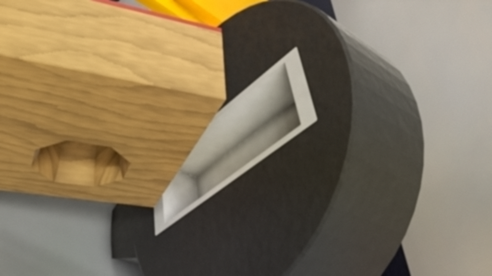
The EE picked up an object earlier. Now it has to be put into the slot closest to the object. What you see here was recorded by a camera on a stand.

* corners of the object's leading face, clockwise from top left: [221, 27], [226, 99], [154, 207], [155, 146]
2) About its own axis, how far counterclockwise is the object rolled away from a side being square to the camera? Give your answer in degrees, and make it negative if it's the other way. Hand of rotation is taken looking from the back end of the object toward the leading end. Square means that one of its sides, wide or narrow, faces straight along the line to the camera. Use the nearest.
35
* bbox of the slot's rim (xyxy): [160, 62, 301, 223]
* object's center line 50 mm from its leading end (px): [21, 99]
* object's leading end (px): [184, 127]
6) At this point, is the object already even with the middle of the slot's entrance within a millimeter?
no
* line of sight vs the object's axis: 74 degrees
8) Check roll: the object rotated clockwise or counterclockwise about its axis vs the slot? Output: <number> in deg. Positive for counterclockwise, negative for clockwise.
-6
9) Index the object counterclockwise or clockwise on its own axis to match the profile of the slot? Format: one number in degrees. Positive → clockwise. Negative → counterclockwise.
-6
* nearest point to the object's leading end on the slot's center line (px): [177, 130]
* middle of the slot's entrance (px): [221, 147]
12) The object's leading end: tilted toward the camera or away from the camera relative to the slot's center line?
toward
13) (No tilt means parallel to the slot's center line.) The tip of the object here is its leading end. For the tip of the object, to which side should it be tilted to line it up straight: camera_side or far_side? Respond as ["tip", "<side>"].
["tip", "far_side"]
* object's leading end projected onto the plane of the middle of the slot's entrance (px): [227, 145]
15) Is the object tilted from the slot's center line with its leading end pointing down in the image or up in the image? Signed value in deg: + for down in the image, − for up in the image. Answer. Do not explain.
-12
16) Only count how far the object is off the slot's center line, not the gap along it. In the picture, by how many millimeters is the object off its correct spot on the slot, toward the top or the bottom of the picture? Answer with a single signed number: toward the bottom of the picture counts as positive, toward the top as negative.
-1.6 mm
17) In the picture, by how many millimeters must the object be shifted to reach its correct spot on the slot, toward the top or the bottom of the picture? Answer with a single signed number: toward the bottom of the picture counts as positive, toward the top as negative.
+1.6 mm
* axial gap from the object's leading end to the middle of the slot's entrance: 19.1 mm
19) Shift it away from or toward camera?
Away
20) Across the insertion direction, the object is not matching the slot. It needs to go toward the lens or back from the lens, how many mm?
Back from the lens, 3.3 mm.
